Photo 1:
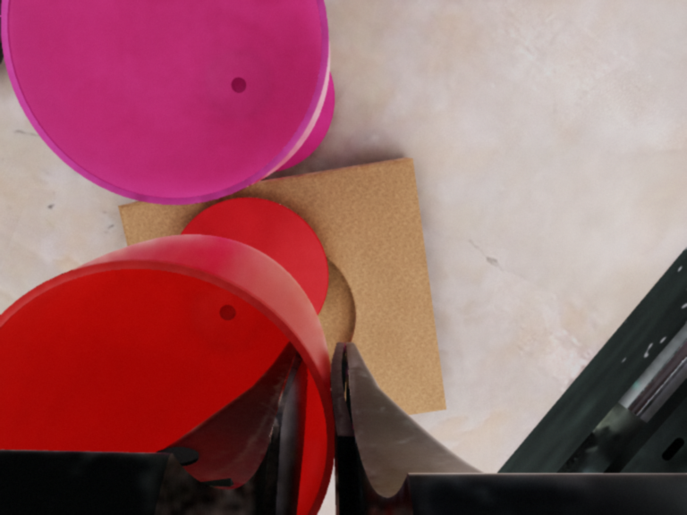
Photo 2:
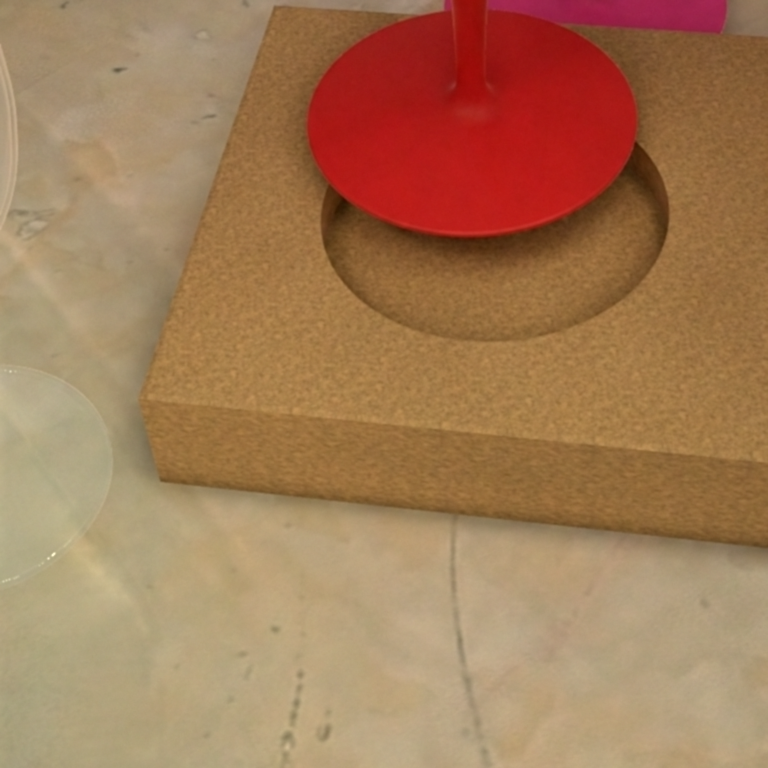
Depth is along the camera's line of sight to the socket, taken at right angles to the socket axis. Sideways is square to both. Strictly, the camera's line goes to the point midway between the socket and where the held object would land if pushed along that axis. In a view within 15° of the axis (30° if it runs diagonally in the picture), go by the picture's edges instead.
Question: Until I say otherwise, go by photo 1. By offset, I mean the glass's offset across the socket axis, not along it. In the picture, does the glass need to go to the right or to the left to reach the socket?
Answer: It needs to go to the right.
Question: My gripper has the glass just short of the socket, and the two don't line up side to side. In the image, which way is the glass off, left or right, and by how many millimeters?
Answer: Left, 22 mm
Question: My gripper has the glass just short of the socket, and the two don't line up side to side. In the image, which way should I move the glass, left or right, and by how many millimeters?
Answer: Right, 22 mm
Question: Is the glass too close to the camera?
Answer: Yes.
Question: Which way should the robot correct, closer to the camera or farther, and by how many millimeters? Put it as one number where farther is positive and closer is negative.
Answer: +14 mm
